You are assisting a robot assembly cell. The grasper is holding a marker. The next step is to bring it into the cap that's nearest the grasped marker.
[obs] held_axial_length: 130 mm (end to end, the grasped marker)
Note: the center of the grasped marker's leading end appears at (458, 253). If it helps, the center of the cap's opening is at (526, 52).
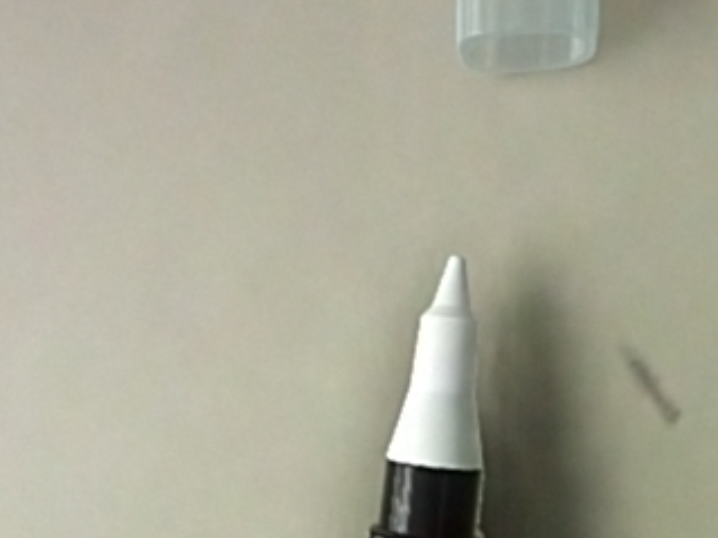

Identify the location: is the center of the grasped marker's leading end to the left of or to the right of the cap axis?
left

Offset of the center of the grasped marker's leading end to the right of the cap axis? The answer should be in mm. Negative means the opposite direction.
-5.1

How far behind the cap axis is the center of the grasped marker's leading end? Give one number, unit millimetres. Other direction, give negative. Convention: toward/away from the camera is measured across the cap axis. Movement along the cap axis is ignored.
0.1

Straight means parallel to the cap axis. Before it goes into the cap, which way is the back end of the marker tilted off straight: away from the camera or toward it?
The back end is tilted 5° toward the camera.

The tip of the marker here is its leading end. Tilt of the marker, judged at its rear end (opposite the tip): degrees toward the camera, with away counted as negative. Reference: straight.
5°

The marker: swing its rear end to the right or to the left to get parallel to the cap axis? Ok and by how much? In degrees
6° right

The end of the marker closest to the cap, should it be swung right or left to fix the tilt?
It should be swung left.
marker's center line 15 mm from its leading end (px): (437, 434)
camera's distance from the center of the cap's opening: 7.2 cm
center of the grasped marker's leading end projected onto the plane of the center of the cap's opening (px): (460, 57)
